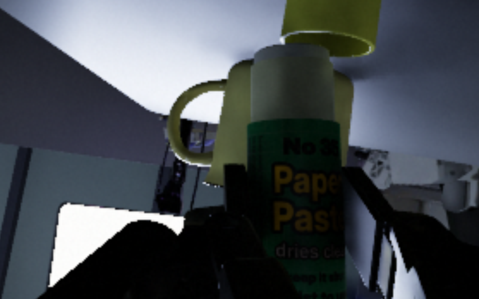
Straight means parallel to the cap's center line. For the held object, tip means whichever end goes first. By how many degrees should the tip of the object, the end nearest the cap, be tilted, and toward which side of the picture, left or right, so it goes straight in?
10° to the right
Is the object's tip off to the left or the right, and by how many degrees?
The left, 10°
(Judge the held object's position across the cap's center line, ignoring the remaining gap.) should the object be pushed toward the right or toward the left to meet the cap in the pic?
toward the right
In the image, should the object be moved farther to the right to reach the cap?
Yes
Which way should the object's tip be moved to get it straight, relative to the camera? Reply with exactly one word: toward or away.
toward
